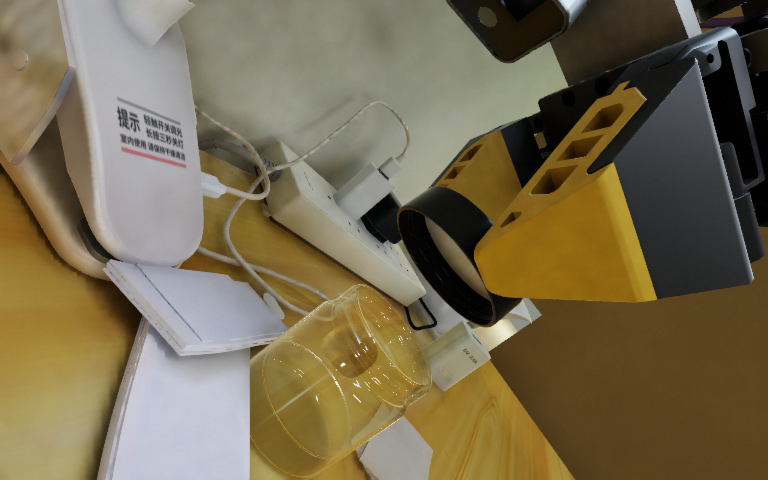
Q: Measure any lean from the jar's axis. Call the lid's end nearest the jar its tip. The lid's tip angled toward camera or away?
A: toward
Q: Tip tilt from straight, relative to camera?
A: 24° toward the camera.
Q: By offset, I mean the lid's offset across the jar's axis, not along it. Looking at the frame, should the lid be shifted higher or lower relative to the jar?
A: Lower
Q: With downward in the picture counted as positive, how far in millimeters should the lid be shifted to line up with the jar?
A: +8 mm
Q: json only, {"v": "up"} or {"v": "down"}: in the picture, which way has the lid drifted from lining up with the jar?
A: {"v": "up"}
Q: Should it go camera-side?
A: No.
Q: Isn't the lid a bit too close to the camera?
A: Yes
